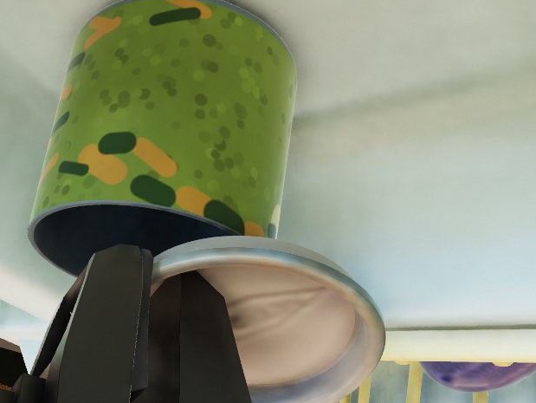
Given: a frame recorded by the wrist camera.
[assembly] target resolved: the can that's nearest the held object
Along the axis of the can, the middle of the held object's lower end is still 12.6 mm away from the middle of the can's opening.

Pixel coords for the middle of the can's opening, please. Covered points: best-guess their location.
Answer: (147, 259)
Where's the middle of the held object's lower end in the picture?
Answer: (240, 319)
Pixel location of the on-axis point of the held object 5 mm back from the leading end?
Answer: (240, 335)
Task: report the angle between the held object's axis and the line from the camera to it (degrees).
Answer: 52°
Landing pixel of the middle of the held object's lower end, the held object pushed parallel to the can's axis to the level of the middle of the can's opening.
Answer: (247, 271)
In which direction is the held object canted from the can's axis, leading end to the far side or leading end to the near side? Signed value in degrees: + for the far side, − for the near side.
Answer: 20
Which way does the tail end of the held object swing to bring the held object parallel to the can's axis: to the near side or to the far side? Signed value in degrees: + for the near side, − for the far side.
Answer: -20
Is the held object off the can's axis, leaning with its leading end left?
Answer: Yes
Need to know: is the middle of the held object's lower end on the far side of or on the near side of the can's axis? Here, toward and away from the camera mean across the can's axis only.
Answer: Near side
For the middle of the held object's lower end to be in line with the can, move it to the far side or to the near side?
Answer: Far side
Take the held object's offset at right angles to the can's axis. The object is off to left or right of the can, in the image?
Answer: Right
